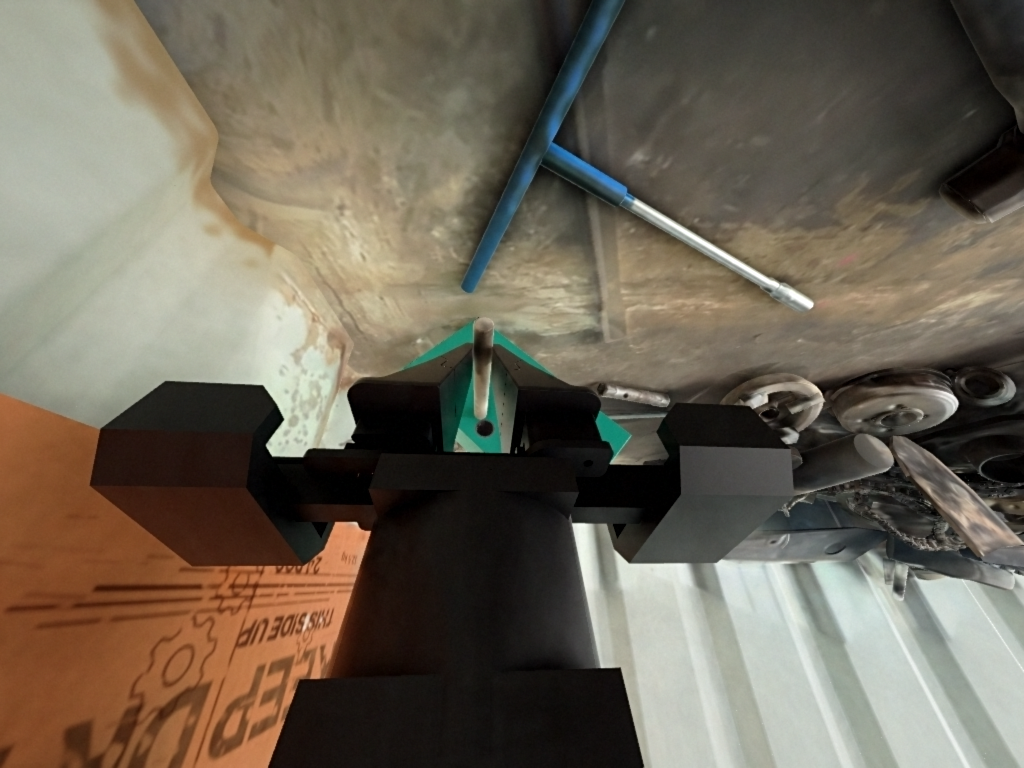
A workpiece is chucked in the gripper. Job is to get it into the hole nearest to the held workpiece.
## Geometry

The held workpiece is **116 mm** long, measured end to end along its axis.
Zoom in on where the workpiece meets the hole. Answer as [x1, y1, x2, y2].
[430, 380, 530, 480]
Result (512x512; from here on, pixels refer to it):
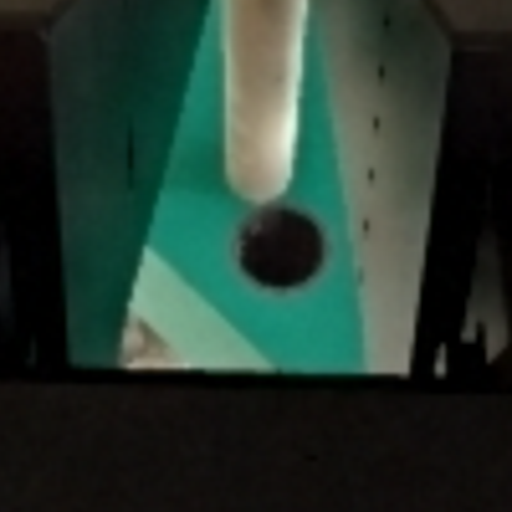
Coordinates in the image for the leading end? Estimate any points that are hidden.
(258, 175)
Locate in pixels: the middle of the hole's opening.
(281, 248)
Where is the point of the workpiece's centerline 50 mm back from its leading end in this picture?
(263, 31)
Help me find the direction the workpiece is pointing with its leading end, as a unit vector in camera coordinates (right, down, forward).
[-0.10, 0.46, 0.88]
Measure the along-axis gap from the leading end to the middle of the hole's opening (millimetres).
6 mm
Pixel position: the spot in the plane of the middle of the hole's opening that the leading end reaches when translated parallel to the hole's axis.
(258, 190)
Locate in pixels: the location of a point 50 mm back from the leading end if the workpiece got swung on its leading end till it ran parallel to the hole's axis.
(265, 0)
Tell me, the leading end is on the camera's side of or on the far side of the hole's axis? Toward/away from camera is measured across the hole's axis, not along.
far side
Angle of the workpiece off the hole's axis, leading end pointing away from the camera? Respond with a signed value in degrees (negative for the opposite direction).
5.2
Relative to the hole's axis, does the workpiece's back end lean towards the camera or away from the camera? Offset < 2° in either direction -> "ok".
towards
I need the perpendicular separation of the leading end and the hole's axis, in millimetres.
11 mm
